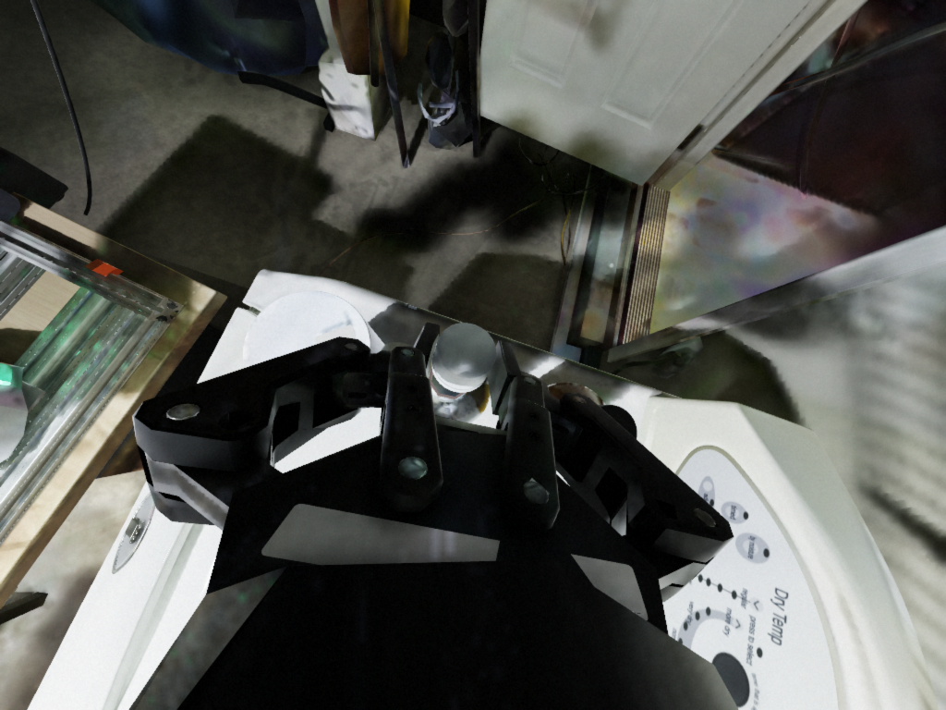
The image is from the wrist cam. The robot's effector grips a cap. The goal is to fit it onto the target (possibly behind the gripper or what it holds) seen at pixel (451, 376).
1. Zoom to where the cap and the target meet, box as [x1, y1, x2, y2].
[400, 310, 520, 430]
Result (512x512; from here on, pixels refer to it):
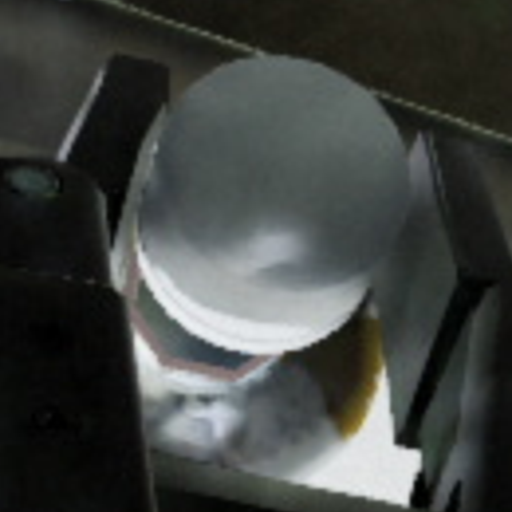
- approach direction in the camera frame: [-0.11, 0.19, 0.98]
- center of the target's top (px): x=218, y=283
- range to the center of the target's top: 16.7 cm
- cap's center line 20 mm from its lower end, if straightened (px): x=269, y=208
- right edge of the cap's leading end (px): x=374, y=244
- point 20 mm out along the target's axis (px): x=225, y=262
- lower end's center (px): x=256, y=236
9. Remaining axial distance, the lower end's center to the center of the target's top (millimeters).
Can't tell exactly when looking along the axis: roughly 0 to 17 mm. A look from the side would help.
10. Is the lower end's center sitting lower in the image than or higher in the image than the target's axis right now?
higher
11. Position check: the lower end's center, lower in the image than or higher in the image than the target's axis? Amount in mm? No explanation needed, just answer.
higher, 5.2 mm
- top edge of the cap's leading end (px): x=252, y=128
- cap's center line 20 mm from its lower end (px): x=290, y=167
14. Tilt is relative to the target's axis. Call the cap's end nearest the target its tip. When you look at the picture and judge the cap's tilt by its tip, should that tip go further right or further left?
The tip should go further right.
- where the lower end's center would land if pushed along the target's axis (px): x=253, y=244
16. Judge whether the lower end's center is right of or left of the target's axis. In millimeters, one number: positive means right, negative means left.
4.5
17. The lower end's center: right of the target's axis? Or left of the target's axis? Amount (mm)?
right, 4.5 mm
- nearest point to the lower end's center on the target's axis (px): x=220, y=276
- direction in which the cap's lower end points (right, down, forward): [-0.23, 0.42, 0.88]
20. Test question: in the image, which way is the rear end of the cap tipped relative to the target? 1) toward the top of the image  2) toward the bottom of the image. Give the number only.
1
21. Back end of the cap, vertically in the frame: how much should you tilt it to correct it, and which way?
14°, down
